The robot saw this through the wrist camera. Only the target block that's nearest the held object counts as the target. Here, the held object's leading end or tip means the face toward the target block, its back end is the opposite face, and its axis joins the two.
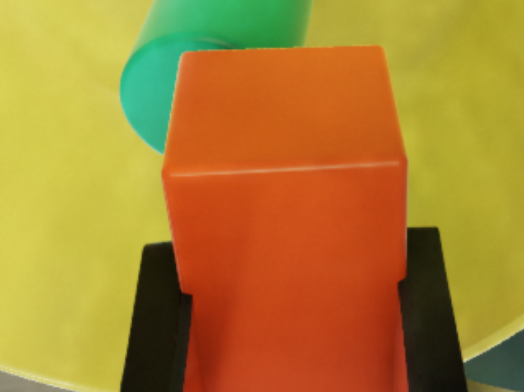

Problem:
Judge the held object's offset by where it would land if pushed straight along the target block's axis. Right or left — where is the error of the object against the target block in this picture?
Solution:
Right

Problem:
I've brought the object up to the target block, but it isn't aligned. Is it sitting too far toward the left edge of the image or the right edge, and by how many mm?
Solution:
The right edge, 18.1 mm

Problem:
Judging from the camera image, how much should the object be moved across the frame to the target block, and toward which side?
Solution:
18.1 mm toward the left

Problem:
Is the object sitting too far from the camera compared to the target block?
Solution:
Yes

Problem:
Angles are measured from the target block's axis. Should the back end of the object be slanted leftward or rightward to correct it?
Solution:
It should be slanted leftward.

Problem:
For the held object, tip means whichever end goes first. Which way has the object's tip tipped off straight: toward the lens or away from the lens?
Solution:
Away from the lens, by 8.4°.
